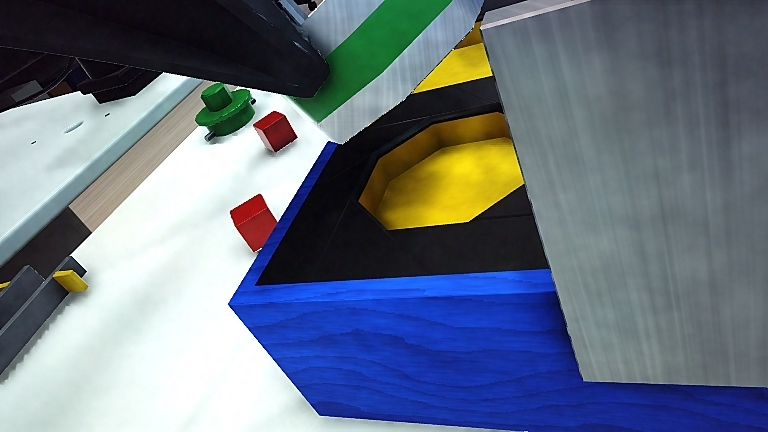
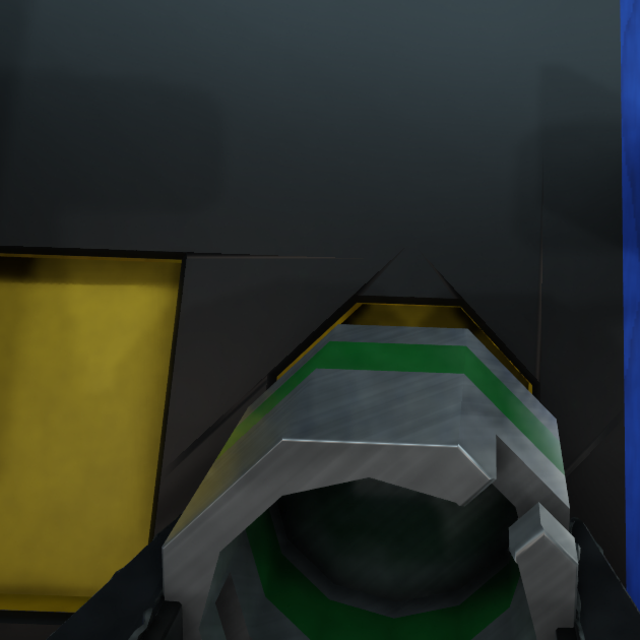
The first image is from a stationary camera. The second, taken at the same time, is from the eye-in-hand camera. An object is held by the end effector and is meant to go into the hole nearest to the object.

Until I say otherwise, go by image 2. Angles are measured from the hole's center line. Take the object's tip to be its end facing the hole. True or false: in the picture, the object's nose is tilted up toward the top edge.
True

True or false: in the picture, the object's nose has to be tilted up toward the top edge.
False

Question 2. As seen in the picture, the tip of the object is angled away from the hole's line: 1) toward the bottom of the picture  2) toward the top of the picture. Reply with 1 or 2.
2

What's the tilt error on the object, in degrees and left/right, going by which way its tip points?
2° right

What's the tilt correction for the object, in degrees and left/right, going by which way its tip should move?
2° left

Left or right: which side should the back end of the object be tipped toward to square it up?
Right

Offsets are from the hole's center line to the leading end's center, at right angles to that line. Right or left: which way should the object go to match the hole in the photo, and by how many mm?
Left, 2.0 mm

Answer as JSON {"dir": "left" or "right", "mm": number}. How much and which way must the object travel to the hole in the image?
{"dir": "left", "mm": 2.0}

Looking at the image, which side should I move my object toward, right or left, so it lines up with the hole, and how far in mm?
Left, 2.0 mm

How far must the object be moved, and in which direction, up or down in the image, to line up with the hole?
1.3 mm up

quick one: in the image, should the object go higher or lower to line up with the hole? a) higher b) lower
a
